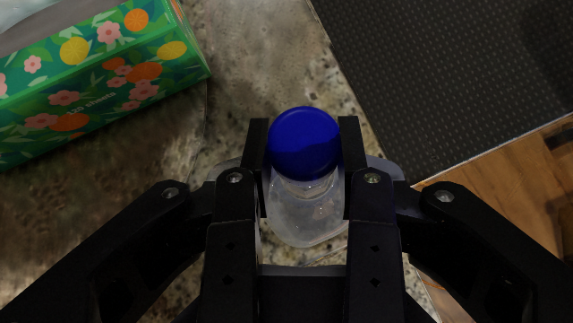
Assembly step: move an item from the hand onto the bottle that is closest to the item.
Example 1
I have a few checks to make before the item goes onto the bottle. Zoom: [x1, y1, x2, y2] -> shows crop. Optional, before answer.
[220, 90, 380, 250]
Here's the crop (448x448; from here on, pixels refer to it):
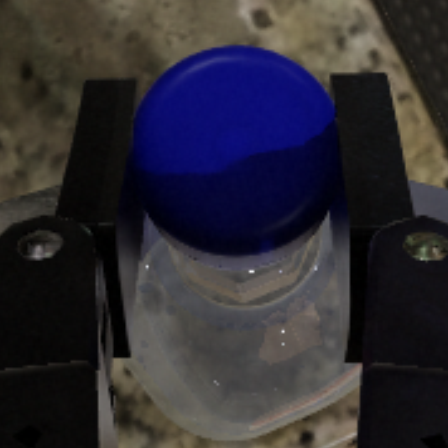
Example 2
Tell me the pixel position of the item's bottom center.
[237, 174]
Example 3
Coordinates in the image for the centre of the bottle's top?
[240, 214]
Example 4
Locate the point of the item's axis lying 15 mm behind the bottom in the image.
[235, 152]
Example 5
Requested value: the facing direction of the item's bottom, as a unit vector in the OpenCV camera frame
[0.06, 0.18, 0.98]
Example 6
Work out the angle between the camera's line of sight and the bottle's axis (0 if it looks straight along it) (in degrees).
9.6°
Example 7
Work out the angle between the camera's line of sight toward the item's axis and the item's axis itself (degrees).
11.6°
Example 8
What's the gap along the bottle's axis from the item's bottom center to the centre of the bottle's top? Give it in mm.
Unclear when looking along the axis: roughly 0 to 7 mm. A look from the side would help.
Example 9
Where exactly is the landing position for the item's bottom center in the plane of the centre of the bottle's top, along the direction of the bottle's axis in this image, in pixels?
[237, 178]
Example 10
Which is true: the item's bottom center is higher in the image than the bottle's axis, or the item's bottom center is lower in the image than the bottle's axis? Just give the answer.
higher
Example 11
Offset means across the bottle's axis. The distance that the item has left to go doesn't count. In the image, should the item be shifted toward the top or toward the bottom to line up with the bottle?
Toward the bottom
